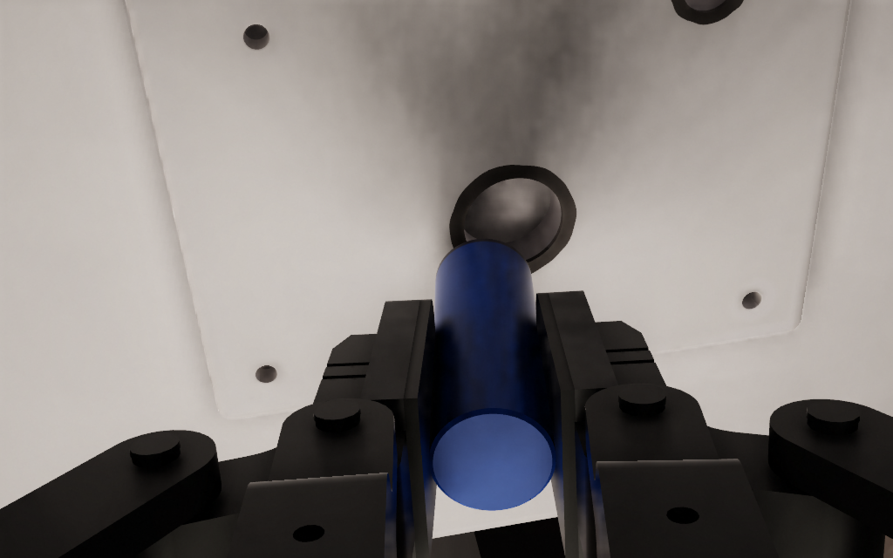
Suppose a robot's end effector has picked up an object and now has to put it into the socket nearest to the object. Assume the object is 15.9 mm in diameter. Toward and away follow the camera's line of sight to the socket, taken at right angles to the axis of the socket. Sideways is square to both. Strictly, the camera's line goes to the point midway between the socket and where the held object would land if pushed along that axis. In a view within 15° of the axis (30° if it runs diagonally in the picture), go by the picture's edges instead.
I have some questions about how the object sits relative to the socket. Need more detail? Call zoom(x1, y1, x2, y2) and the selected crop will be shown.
zoom(180, 90, 630, 540)
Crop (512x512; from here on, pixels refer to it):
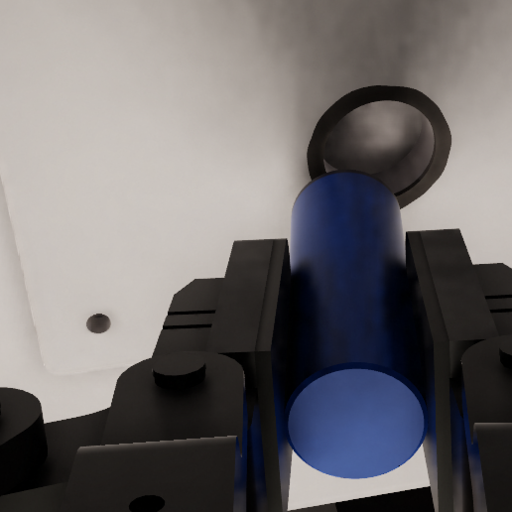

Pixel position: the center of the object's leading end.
(345, 217)

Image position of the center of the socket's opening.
(380, 152)

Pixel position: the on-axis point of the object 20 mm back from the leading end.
(349, 288)

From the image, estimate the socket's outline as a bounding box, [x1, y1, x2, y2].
[323, 100, 435, 200]

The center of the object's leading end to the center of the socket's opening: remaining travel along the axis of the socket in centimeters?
0.7 cm

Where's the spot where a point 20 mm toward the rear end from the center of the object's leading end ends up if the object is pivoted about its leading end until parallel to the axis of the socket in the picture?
(376, 297)

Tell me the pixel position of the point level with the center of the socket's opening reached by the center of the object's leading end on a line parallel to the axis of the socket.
(335, 191)

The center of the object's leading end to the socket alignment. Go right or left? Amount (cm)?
0.8 cm right

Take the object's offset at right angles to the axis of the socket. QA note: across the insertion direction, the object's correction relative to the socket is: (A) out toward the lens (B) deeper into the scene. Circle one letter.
A

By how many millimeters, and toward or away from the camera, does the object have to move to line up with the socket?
3 mm toward the camera.

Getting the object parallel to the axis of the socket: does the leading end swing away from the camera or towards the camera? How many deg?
8 deg towards

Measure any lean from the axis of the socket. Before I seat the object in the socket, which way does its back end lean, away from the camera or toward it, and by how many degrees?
Toward the camera, by 8 degrees.
